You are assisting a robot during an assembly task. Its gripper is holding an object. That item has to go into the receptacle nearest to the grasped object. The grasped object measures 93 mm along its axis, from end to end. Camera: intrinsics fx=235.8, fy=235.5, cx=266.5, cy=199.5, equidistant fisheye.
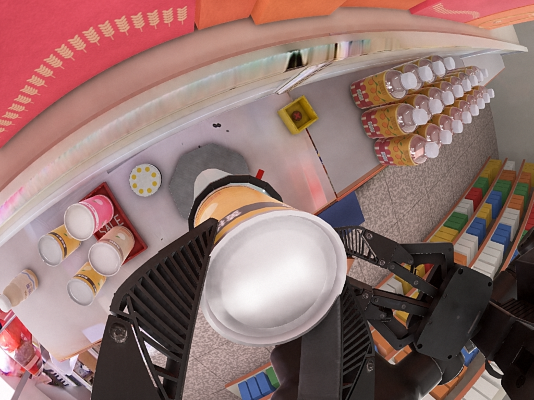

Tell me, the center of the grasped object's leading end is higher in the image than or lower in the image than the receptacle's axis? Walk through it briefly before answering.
Leading end at [235, 225], receptacle at [240, 226]
Gap along the axis ≈ 3.5 mm
Pushed straight in, it lands at [234, 224]
Its miss has a component of 2.6 px toward the top of the picture
Scale that way ≈ 1.27 px/mm
Offset = 2.6 / 1.27 = 2.0 mm
So: higher
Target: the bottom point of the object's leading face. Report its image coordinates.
[236, 262]
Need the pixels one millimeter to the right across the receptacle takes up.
1.3
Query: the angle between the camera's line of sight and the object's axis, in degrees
19
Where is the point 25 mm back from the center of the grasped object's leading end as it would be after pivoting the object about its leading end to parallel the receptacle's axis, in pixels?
[241, 235]
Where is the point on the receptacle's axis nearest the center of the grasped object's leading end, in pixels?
[240, 227]
